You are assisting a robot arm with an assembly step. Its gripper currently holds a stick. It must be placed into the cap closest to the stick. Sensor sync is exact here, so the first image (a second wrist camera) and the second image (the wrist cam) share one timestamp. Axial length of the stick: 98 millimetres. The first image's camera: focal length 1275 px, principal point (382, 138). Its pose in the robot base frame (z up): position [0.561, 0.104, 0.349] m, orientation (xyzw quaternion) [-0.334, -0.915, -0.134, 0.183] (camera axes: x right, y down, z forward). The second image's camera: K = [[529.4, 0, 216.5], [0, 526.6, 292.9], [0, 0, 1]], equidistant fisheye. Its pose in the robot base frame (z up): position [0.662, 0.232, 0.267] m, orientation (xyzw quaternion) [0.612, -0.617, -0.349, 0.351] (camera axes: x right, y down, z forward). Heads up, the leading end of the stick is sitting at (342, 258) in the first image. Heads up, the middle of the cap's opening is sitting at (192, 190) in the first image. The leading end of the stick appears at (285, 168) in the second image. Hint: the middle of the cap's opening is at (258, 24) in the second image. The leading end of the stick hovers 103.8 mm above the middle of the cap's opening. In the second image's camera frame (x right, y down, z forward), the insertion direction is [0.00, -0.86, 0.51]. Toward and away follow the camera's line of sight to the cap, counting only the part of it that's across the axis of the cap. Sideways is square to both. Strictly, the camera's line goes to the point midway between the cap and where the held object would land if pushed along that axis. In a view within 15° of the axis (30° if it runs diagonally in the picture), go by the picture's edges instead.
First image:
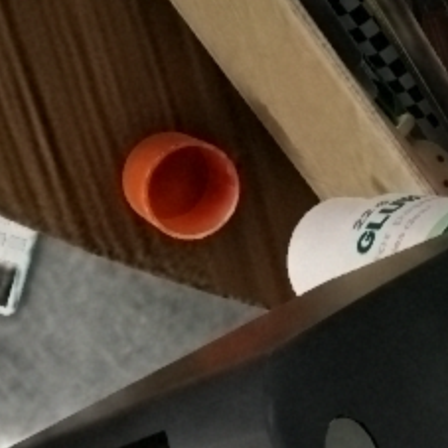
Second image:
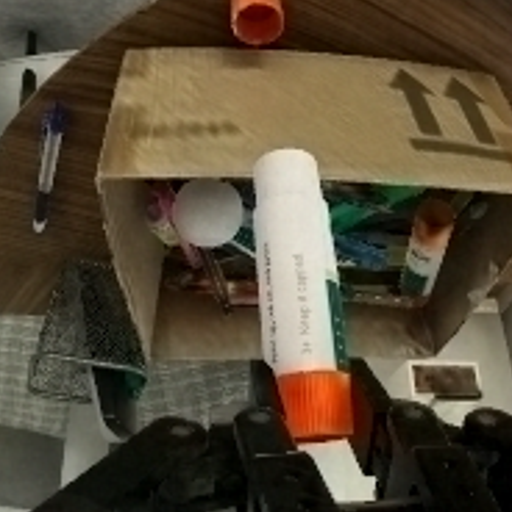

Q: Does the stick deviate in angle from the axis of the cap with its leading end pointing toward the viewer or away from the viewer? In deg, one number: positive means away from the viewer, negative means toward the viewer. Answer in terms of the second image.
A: -9
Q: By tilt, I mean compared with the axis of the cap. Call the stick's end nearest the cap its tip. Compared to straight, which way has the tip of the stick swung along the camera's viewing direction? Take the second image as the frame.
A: Toward the camera
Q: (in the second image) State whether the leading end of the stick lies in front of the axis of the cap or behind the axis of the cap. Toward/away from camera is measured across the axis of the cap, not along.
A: behind
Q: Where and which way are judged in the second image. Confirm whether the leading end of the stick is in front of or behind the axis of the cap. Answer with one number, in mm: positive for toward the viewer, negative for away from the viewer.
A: -1.9
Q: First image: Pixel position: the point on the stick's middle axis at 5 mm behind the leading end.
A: (355, 260)
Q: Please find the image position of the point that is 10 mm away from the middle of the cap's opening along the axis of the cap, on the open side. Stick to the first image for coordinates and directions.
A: (203, 196)
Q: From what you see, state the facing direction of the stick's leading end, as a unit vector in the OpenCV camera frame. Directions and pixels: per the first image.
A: [-0.51, 0.00, 0.86]
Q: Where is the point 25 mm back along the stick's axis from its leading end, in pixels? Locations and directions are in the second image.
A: (292, 226)
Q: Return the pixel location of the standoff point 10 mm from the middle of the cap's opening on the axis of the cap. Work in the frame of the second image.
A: (259, 33)
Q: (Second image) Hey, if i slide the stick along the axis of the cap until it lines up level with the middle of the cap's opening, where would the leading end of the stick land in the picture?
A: (265, 26)
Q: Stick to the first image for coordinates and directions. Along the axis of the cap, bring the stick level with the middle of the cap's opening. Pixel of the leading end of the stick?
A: (186, 176)
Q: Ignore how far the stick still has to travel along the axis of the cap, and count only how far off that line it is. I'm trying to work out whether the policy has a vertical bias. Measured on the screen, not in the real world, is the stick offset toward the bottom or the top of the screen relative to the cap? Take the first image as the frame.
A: Top
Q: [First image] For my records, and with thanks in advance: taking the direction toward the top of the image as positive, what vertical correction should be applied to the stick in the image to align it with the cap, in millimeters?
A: -2.5 mm
